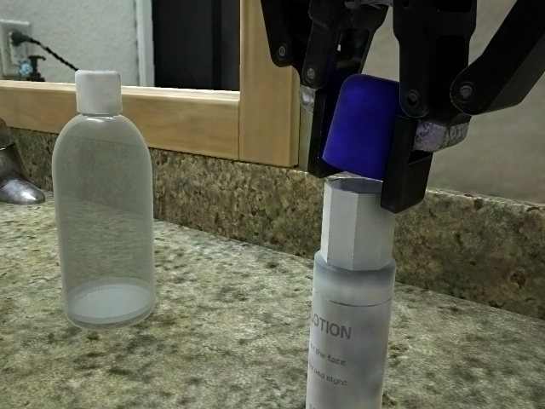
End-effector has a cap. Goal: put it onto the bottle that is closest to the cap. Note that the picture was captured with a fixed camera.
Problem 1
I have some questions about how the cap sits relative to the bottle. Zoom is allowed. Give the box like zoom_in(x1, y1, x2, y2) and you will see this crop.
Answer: zoom_in(270, 60, 470, 260)
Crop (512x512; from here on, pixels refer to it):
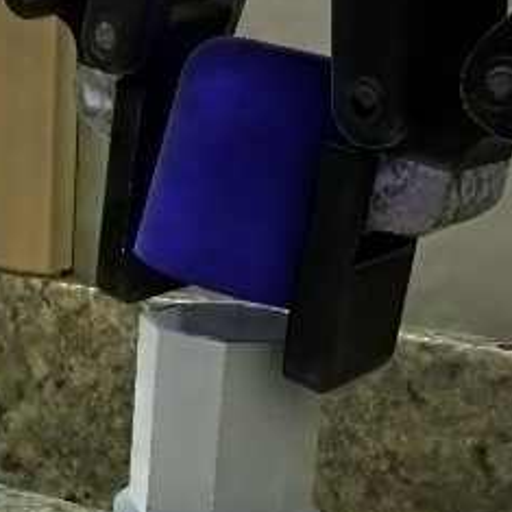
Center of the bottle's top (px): (233, 320)
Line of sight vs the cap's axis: 79°
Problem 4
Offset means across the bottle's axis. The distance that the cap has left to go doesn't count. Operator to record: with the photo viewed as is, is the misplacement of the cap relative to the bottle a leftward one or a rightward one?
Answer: Rightward
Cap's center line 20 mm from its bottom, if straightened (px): (251, 151)
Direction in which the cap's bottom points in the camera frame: [-0.21, 0.93, 0.31]
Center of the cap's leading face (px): (241, 275)
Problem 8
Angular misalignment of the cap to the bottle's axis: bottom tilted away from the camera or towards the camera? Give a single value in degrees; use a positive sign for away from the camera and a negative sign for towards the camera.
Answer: 1
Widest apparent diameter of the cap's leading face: 224 px
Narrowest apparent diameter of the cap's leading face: 44 px
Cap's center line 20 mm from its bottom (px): (276, 155)
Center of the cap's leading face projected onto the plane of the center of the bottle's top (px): (238, 319)
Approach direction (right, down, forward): [-0.02, 0.97, 0.26]
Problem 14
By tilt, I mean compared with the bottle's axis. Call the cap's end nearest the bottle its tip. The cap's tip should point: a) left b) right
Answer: b
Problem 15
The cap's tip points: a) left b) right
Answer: a
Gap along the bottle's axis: 0.73 cm
